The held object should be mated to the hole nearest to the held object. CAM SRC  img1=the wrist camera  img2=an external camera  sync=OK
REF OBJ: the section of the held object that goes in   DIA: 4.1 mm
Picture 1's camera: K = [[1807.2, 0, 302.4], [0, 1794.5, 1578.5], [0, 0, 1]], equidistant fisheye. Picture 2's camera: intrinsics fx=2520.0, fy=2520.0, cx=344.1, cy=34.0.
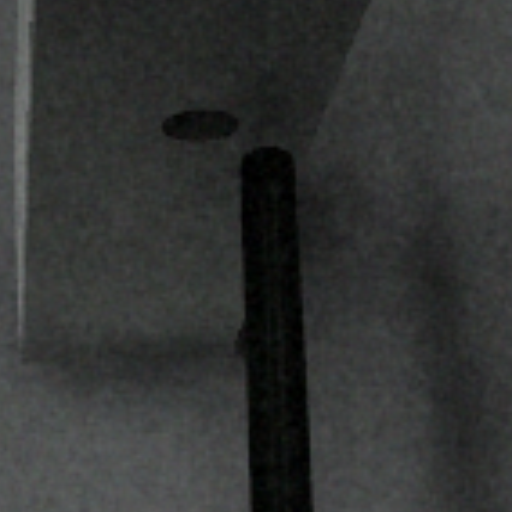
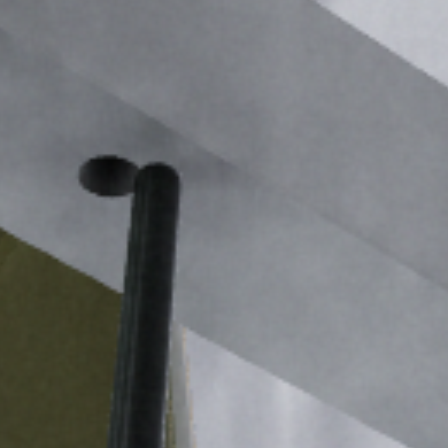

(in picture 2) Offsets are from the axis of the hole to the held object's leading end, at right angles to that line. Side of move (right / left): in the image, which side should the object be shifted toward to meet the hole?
Left
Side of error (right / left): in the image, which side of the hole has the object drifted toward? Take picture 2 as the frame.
Right
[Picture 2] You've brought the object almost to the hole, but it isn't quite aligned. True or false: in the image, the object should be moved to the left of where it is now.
True
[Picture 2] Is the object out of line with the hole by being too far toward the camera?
Yes
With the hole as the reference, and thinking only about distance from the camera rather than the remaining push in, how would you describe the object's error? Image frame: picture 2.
Closer to the camera than the target
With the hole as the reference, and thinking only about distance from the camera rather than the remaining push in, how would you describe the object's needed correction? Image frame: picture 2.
Further from the camera
